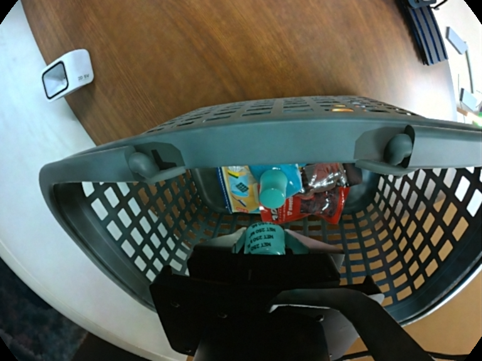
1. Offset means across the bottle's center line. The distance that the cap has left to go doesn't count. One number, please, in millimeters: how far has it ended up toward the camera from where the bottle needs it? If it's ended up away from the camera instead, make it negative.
-16.6 mm
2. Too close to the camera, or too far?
Too far.
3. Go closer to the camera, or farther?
Closer.
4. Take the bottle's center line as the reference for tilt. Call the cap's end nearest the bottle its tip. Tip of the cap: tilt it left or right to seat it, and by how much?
Right by 5°
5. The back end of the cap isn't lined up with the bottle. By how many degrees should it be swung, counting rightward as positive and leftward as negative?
-5°
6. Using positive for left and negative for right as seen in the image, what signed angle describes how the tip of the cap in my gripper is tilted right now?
5°
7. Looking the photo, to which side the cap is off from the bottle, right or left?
Left
